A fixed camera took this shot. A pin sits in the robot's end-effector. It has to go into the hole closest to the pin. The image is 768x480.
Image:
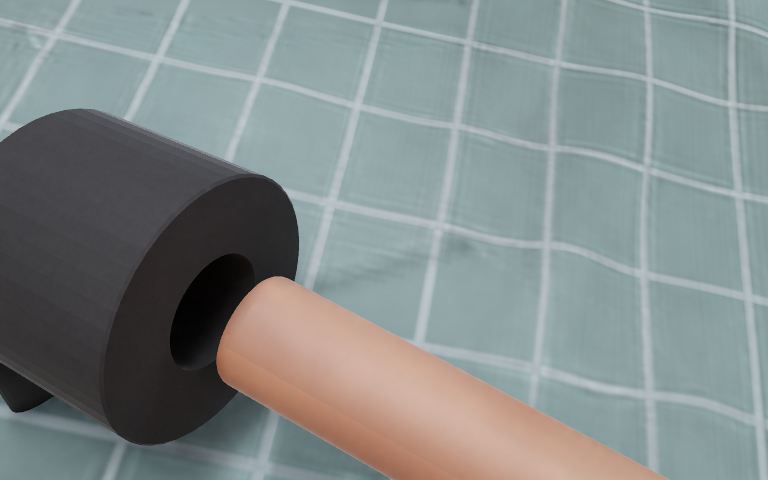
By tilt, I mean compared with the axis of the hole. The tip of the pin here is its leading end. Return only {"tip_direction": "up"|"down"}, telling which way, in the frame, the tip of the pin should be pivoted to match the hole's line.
{"tip_direction": "down"}

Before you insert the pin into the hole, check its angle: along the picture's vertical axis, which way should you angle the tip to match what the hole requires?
Down

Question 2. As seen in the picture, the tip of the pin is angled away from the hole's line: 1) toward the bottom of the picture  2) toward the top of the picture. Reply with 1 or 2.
2

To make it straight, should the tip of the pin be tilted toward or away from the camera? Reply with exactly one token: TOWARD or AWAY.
AWAY

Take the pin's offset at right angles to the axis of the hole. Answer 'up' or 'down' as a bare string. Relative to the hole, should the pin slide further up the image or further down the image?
down

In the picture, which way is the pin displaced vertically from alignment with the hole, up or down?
Up

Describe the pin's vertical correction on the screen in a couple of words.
Move it down
